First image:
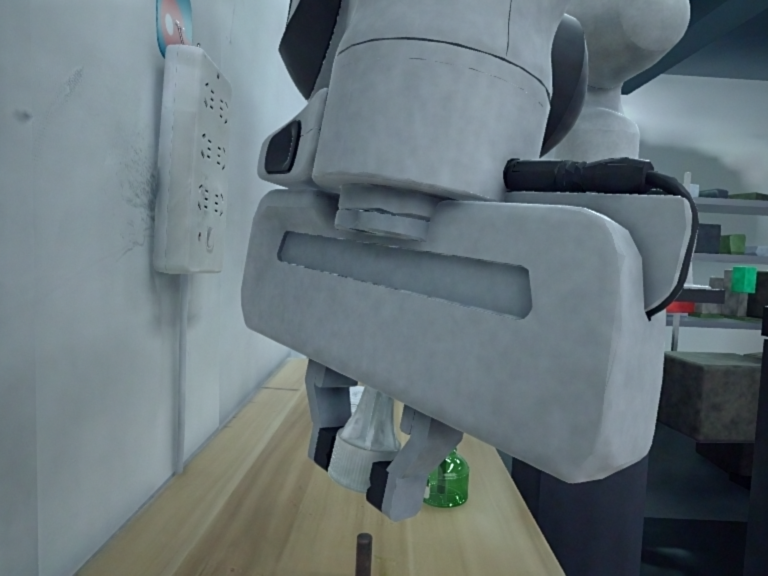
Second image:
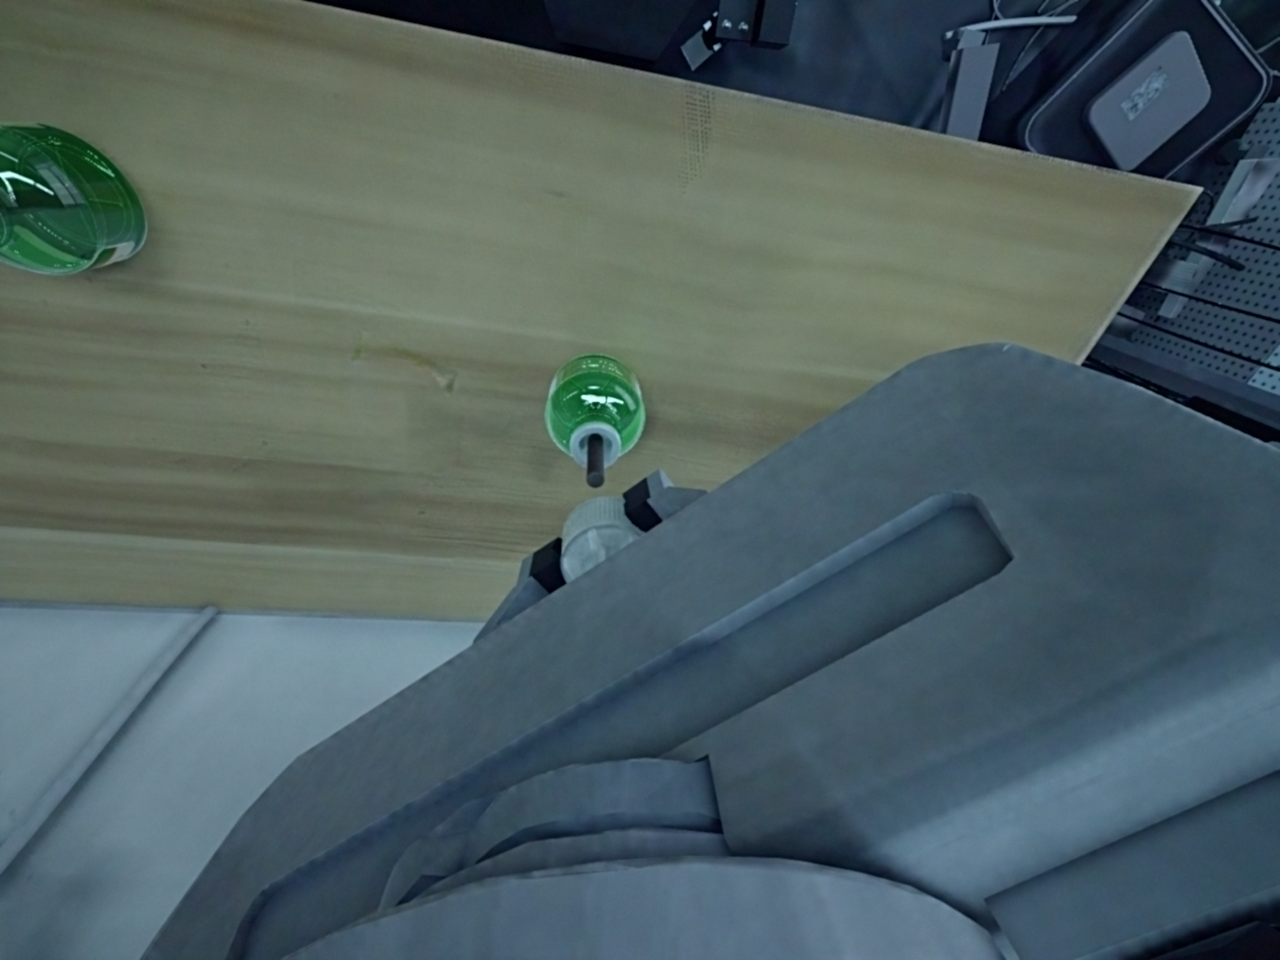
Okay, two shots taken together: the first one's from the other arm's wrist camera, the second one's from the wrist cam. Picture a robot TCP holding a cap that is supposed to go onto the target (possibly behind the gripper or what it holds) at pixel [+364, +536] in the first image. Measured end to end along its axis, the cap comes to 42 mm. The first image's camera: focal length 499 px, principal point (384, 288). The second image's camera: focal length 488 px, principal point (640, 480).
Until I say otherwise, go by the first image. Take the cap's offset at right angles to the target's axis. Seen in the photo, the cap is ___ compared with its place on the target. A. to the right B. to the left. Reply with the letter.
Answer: B
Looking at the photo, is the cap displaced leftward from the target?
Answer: Yes
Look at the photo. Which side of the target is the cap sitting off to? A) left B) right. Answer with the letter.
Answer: A
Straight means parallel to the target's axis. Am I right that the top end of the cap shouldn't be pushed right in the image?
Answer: Yes
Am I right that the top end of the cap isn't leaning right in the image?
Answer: No
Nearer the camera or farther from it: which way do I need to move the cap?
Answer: Farther from it.
